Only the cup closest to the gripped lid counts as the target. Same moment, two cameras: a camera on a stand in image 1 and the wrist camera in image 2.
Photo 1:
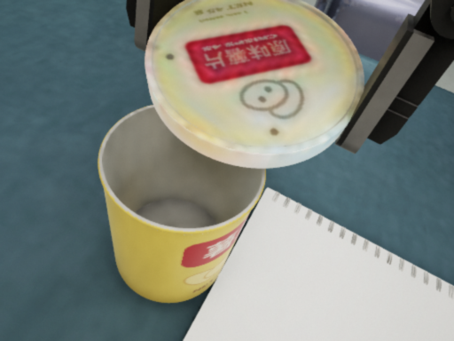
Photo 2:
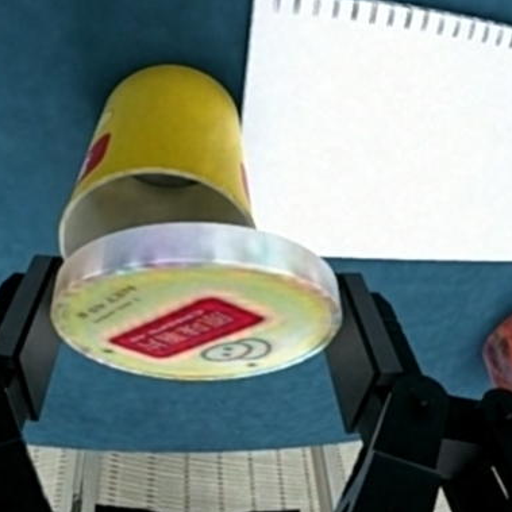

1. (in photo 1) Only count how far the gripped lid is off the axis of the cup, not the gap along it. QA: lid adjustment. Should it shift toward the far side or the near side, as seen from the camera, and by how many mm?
Near side, 12 mm
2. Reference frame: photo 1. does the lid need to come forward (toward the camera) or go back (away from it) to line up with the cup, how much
forward, 12 mm
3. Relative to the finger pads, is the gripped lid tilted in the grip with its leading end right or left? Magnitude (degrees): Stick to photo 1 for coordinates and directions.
1.1° left
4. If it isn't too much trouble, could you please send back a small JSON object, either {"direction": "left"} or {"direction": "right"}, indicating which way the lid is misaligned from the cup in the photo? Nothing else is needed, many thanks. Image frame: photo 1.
{"direction": "right"}
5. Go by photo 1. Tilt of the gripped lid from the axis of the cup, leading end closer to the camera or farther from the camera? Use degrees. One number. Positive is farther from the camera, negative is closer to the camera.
12.9
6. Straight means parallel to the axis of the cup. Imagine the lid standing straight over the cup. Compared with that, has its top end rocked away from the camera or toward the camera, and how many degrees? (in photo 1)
Toward the camera, 12.9 degrees.
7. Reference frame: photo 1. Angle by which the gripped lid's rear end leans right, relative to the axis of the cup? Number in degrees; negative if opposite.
-4.6
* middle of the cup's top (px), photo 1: (186, 157)
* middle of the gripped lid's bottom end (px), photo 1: (252, 77)
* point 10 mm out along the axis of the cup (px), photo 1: (189, 140)
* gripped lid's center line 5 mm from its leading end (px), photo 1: (255, 66)
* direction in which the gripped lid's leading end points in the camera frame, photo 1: [-0.09, 0.44, 0.89]
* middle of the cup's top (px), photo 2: (158, 253)
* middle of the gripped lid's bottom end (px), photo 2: (196, 304)
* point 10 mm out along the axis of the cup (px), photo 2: (156, 275)
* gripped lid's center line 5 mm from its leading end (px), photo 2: (196, 322)
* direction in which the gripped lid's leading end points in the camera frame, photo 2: [-0.02, -0.75, 0.66]
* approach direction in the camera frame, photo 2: [-0.04, -0.57, 0.82]
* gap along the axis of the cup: 36 mm
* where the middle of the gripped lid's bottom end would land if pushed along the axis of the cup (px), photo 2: (196, 215)
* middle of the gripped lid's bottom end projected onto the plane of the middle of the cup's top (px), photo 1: (230, 146)
